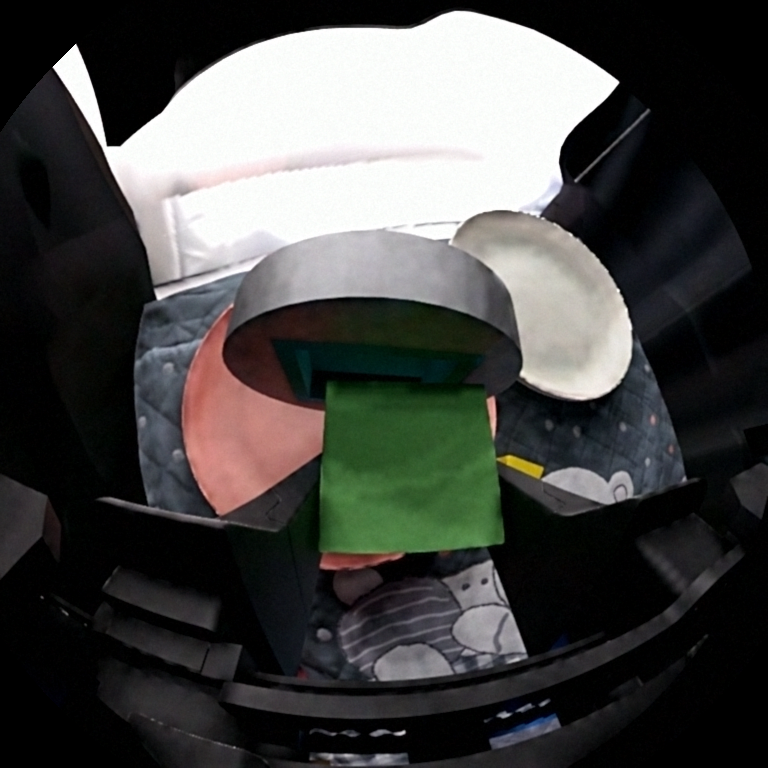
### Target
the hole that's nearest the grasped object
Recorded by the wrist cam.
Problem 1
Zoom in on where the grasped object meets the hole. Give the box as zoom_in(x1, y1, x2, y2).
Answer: zoom_in(230, 250, 660, 680)
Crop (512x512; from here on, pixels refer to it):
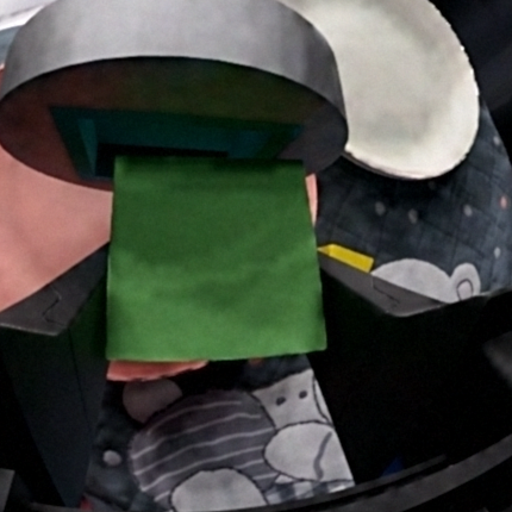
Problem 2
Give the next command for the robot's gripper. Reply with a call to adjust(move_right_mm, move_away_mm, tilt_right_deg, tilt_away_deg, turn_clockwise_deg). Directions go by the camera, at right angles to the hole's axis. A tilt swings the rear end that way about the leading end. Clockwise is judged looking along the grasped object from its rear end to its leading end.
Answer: adjust(-10.5, -4.6, -2, 9, 3)
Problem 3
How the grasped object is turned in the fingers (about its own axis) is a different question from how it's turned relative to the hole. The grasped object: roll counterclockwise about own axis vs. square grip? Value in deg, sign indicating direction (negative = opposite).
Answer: 0
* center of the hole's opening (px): [168, 158]
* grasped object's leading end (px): [201, 194]
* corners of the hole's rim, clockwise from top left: [76, 118], [275, 133], [228, 183], [94, 176]
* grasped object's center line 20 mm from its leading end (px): [203, 256]
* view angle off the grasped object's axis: 67 degrees
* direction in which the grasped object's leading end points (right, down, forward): [-0.02, -0.88, 0.48]
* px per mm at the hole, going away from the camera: 1.1
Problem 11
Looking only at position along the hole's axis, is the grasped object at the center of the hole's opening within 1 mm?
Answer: no
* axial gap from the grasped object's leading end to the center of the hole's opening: 0.0101 m
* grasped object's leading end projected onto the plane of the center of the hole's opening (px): [201, 163]
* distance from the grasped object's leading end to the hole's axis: 0.0115 m
